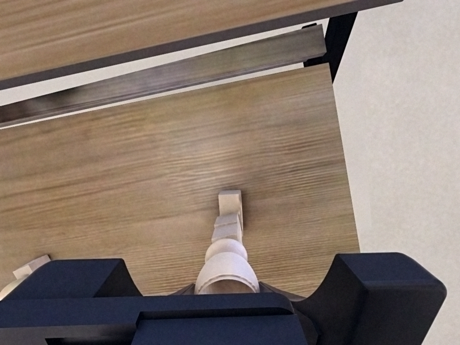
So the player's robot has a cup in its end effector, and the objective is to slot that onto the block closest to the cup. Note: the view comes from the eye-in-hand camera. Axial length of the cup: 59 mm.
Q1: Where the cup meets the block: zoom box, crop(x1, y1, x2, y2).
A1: crop(190, 210, 290, 310)
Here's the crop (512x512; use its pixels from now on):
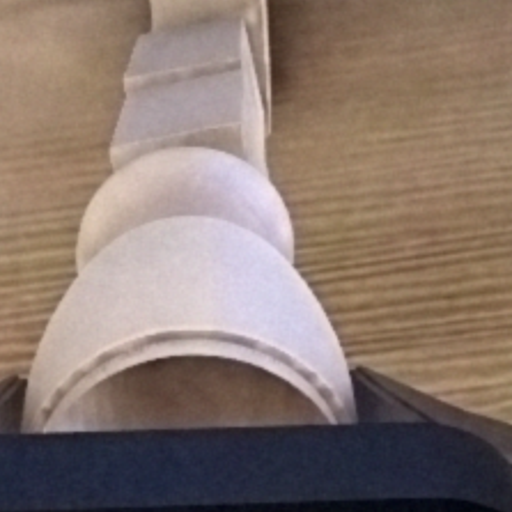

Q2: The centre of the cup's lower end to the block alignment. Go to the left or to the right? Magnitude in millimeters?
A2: 0 mm

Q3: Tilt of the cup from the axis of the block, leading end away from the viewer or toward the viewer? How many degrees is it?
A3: 1.7 degrees away

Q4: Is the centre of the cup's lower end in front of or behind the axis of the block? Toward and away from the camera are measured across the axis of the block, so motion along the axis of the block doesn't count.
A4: In front

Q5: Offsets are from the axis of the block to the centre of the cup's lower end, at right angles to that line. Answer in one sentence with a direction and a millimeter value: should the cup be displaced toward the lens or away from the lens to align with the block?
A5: It should be displaced 3 mm away from the lens.

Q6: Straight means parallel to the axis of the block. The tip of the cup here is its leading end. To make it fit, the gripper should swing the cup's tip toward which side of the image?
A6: Right

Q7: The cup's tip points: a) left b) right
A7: a
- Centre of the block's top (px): (189, 202)
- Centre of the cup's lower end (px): (185, 247)
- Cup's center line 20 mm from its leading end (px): (187, 313)
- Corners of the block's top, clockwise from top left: (105, 150), (240, 123), (272, 253), (138, 278)
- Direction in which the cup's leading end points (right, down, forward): [-0.03, -0.12, 0.99]
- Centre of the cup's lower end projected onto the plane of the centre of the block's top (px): (192, 190)
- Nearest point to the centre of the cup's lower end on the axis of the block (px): (182, 260)
